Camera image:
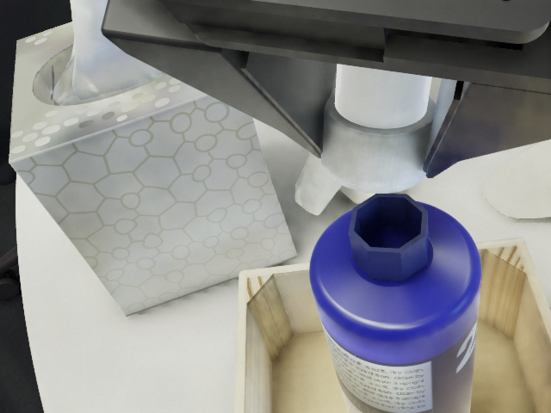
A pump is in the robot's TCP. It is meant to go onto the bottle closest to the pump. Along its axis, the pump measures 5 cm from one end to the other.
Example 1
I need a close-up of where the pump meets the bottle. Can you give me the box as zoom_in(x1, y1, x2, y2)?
zoom_in(240, 20, 520, 300)
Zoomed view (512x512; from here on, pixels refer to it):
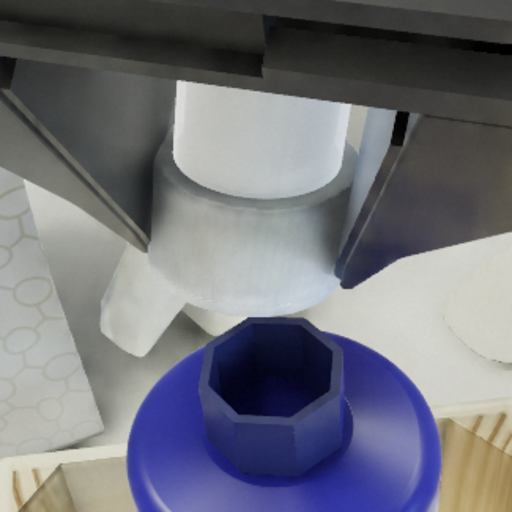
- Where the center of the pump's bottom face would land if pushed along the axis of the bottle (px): (253, 336)
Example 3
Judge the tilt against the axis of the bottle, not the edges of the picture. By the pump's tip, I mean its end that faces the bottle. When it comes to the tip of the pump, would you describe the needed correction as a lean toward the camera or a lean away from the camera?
Away
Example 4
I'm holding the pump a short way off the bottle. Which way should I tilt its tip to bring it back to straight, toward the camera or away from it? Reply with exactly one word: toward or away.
away
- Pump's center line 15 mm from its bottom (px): (255, 166)
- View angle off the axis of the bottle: 40°
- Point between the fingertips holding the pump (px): (246, 227)
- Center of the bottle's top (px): (270, 368)
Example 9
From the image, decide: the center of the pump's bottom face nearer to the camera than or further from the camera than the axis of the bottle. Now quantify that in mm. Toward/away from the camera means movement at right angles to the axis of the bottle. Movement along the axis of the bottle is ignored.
6.7 mm further
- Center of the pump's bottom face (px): (245, 257)
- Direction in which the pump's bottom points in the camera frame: [0.02, 0.77, 0.64]
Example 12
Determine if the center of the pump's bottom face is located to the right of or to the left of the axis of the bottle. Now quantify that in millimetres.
1.9 mm left
